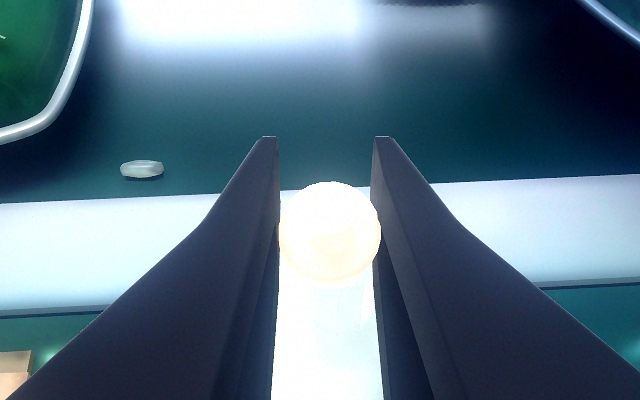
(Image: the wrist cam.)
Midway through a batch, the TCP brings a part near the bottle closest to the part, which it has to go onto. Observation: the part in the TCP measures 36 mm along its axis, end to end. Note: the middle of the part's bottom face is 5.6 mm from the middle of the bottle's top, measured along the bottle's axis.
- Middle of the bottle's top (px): (341, 259)
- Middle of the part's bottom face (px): (326, 242)
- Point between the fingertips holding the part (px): (325, 164)
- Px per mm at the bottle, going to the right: 5.3
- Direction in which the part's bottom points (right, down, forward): [0.00, 0.16, 0.99]
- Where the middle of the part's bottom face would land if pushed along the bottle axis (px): (325, 259)
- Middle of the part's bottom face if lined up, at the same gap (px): (342, 241)
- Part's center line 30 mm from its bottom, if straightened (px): (329, 122)
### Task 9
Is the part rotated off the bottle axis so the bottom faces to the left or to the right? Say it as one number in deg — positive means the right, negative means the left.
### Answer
-1
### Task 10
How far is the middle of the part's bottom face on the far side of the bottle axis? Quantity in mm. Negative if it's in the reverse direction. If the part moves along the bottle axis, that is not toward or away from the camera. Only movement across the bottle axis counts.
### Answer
0
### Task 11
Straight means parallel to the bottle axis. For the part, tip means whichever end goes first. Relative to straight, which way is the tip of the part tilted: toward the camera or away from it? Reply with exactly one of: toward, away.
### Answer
away
